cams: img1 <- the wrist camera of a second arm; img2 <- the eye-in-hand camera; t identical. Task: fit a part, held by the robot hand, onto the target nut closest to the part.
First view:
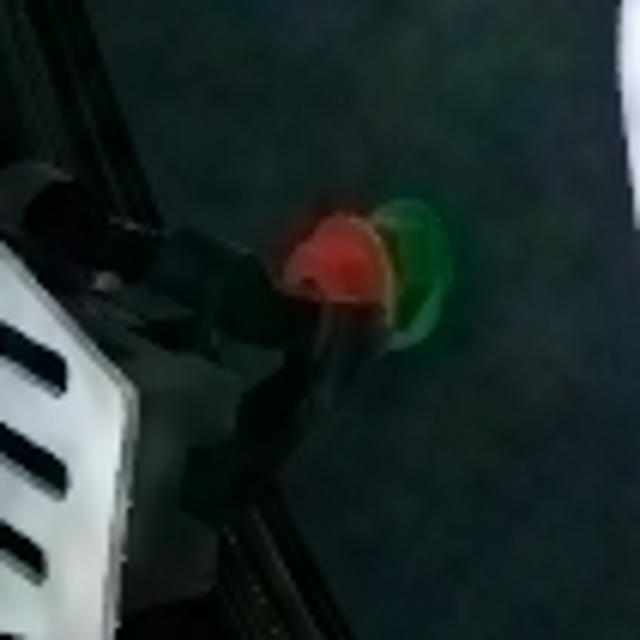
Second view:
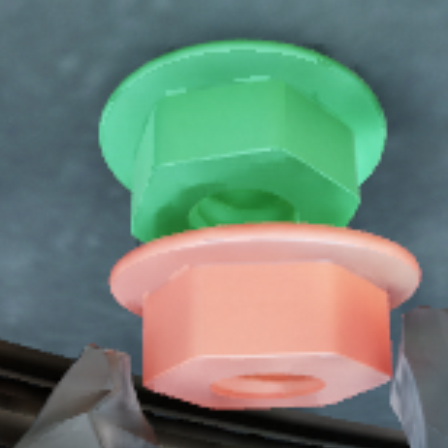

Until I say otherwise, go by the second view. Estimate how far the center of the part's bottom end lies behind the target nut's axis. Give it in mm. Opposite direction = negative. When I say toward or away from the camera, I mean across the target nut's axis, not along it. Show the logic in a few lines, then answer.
The second view: leading end at (264, 276), target nut at (242, 221)
The first view: leading end at (351, 290), target nut at (366, 276)
Let g be the gap along the axis, d the offset away from the second view's camera, and s the offset to the right in the second view
s ≈ 2.4 mm
In the second view it looks 6.2 mm out along the axis: 0.83 g + 0.56 d - 0.01 s = 6.2
In the first view it looks 2.9 mm across the axis (down is positive): 0.92 d + 0.4 s = 2.9
Solving: g = 6.1 mm, d = 2.1 mm
Answer: 2.1

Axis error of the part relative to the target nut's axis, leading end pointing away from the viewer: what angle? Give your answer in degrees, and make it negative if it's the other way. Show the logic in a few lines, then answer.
Leading end at (264, 276)
10 mm back along its center line: (267, 362)
If it were straight, that would be at (266, 355)
The difference has a component of 9.0 px away from the viewer
At about 4.19 px/mm, that's 9.0 / 4.19 = 2.1 mm
Its tail end leans asin(2.1 / 10) = 12° that way, so its leading end points toward the viewer
Answer: -12

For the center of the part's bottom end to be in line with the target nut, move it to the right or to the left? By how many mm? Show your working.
Leading end at (264, 276), target nut at (242, 221)
Gap along the axis ≈ 6.1 mm
Pushed straight on, it lands at (263, 231)
Its miss has a component of 21.0 px to the right
Scale that way ≈ 8.78 px/mm
Offset = 21.0 / 8.78 = 2.4 mm
Answer: Left, 2.4 mm
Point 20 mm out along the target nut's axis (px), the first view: (306, 280)
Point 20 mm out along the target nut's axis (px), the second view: (243, 379)
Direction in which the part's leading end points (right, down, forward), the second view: [-0.02, -0.80, 0.59]
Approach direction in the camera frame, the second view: [-0.01, -0.66, 0.75]
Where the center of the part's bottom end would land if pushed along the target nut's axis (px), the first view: (369, 289)
